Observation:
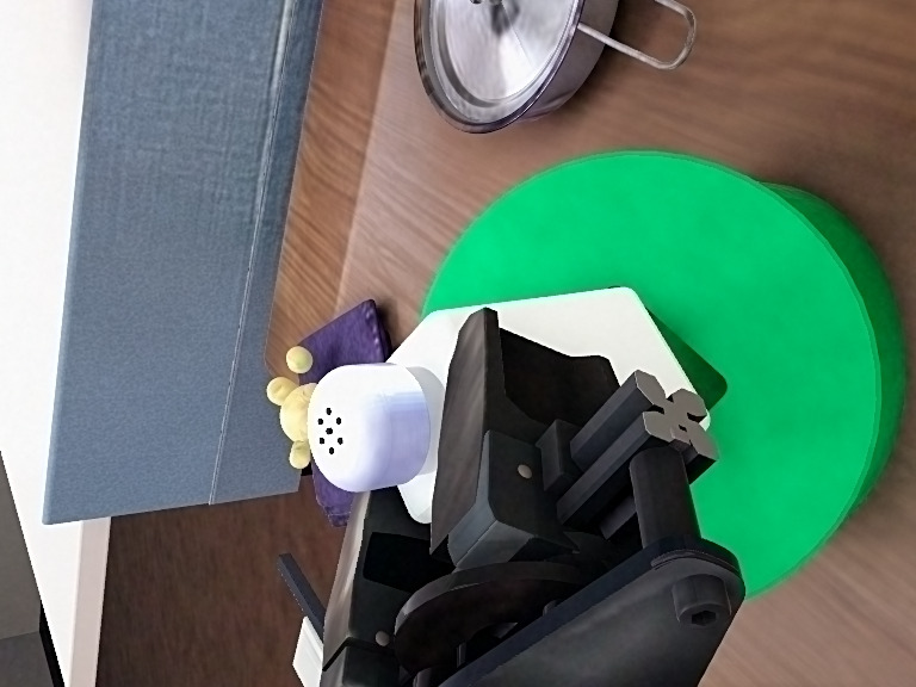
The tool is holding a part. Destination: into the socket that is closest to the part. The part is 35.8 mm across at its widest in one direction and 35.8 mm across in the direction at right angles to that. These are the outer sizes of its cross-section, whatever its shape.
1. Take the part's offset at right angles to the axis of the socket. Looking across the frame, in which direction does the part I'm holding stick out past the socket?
To the right.
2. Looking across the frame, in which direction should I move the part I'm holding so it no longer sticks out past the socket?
To the left.
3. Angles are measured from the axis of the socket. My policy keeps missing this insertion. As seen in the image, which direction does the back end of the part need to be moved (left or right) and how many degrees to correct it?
Right, 25.1 degrees
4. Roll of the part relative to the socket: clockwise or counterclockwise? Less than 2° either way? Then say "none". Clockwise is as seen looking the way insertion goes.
clockwise
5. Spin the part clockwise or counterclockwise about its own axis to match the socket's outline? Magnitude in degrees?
counterclockwise, 11.3°
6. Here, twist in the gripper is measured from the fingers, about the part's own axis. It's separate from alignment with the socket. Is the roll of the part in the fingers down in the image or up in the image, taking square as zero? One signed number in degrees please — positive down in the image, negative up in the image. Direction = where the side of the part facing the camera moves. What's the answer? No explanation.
6.7
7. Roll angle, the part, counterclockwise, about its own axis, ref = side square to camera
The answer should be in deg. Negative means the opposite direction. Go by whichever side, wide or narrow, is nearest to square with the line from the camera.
26.6
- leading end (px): (621, 394)
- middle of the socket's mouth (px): (620, 387)
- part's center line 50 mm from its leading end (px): (448, 416)
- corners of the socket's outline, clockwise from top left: (614, 279), (733, 385), (626, 494), (518, 389)
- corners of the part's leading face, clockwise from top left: (540, 372), (634, 283), (719, 422), (608, 501)
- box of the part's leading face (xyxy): [540, 283, 719, 501]
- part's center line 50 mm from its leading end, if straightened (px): (552, 428)
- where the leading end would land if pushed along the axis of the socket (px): (635, 387)
